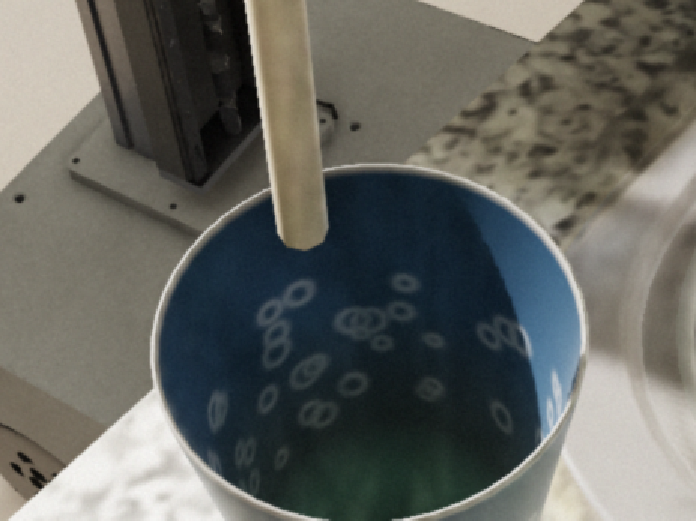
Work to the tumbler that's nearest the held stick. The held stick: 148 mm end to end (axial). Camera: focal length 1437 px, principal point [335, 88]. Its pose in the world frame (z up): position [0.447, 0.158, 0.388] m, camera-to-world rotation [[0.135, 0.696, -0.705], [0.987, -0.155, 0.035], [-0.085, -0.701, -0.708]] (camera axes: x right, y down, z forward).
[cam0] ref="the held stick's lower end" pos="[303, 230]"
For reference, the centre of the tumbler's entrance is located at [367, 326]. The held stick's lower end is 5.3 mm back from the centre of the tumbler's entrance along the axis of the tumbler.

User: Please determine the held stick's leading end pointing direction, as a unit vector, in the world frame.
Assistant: [0.00, -0.02, -1.00]
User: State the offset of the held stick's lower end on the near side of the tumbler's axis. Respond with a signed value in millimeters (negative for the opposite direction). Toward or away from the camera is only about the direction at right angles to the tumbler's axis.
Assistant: -23
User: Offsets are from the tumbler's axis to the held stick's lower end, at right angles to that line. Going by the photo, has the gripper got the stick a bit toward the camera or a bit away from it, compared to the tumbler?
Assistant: A bit away from the camera, 23 mm.
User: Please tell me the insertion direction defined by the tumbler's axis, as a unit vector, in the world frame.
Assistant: [0.00, 0.00, -1.00]
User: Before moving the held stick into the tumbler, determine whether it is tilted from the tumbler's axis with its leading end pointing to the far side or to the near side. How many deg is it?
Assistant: 0°
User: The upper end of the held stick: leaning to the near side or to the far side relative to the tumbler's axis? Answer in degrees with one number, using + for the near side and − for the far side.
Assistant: 0
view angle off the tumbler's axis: 35°
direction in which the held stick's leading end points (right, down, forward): [0.06, 0.70, 0.71]
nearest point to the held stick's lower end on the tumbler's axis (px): [365, 311]
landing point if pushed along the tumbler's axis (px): [305, 246]
